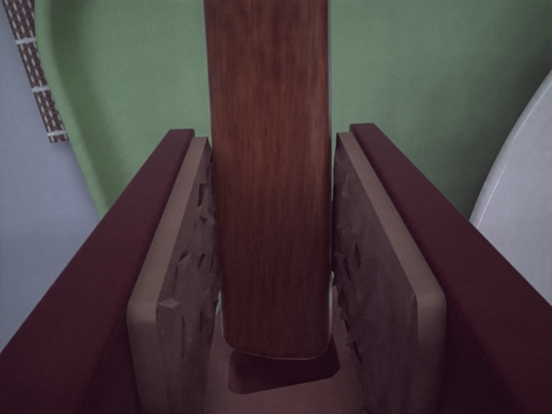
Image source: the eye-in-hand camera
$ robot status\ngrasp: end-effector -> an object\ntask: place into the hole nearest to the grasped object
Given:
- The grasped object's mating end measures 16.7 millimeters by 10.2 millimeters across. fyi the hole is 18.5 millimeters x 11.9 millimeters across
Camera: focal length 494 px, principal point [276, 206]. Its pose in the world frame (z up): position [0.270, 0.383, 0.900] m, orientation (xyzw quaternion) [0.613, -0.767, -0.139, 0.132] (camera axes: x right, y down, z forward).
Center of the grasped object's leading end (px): [279, 345]

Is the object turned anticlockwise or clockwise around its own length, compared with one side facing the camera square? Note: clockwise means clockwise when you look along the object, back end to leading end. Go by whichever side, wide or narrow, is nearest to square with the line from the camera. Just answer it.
Clockwise
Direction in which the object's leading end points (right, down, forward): [0.03, 0.92, 0.38]
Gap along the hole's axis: 4 mm

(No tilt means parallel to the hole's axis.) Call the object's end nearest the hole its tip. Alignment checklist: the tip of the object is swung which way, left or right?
left

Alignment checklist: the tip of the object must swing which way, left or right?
right

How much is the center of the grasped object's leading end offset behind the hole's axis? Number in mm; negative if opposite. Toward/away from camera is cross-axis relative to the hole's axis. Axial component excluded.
-1

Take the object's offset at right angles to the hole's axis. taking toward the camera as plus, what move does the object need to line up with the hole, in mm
-1 mm

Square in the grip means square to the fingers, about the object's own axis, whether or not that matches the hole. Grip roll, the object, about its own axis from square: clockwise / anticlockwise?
Clockwise
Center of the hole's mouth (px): [282, 361]
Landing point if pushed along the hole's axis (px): [284, 363]

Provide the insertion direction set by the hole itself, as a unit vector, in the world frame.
[-1.00, 0.00, 0.00]

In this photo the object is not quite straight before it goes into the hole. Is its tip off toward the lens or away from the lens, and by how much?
Away from the lens, 2°

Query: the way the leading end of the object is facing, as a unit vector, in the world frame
[-0.98, 0.19, -0.01]

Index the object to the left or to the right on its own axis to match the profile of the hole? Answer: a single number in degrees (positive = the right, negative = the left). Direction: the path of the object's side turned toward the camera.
11
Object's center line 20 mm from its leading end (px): [276, 233]
